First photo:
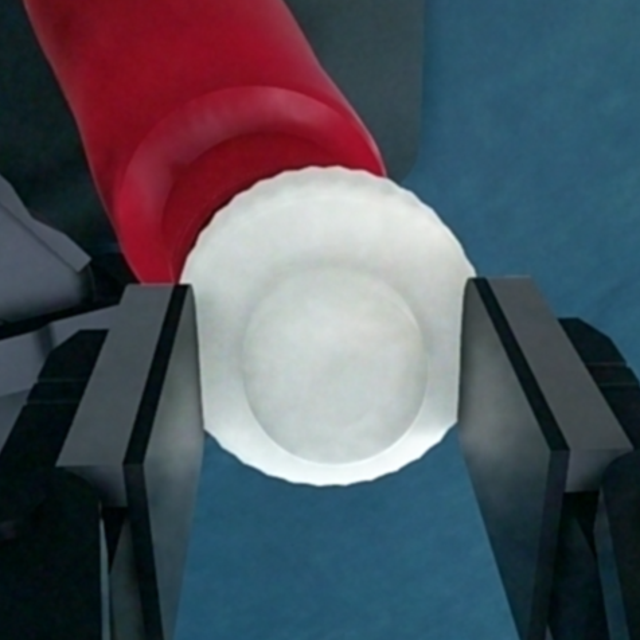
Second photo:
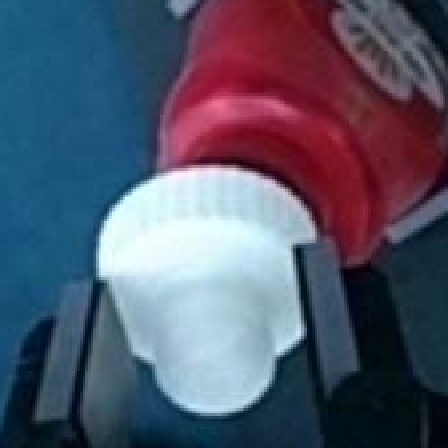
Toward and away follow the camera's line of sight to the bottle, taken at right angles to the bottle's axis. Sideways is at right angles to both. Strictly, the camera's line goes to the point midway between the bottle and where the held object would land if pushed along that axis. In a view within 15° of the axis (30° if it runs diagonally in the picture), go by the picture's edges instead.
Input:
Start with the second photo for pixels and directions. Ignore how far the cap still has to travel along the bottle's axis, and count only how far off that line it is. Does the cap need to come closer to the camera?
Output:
Yes.
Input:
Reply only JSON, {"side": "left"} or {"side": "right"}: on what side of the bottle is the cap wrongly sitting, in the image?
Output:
{"side": "left"}
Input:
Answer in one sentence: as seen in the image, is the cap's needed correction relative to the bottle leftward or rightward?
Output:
Its needed correction is rightward.
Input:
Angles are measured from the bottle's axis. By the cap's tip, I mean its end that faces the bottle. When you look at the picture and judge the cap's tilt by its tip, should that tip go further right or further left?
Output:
The tip should go further right.
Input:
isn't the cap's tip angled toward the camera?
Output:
yes
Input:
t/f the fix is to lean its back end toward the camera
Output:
true
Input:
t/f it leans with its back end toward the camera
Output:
false
